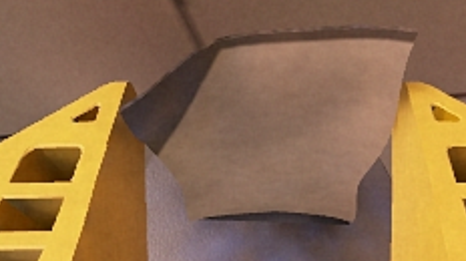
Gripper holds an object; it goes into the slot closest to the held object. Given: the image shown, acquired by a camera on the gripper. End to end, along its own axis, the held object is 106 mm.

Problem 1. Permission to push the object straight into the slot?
Not yet. Tilt the object's rear end 5 deg to the right, pivoting on its leading end. Move the object 2.3 mm further from the camera. Then slide it straight in.
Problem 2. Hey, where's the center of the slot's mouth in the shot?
[270, 213]
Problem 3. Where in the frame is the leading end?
[271, 216]
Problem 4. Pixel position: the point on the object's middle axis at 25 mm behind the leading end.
[271, 192]
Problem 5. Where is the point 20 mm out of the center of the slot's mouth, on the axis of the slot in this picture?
[276, 195]
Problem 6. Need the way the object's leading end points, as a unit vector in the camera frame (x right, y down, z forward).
[0.00, 0.35, 0.94]
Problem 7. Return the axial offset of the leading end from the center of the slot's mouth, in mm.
4.7
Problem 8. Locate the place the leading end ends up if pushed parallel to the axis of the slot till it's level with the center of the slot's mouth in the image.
[269, 220]
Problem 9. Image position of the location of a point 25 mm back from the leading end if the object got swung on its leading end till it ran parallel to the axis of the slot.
[278, 191]
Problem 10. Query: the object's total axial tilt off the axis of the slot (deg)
5
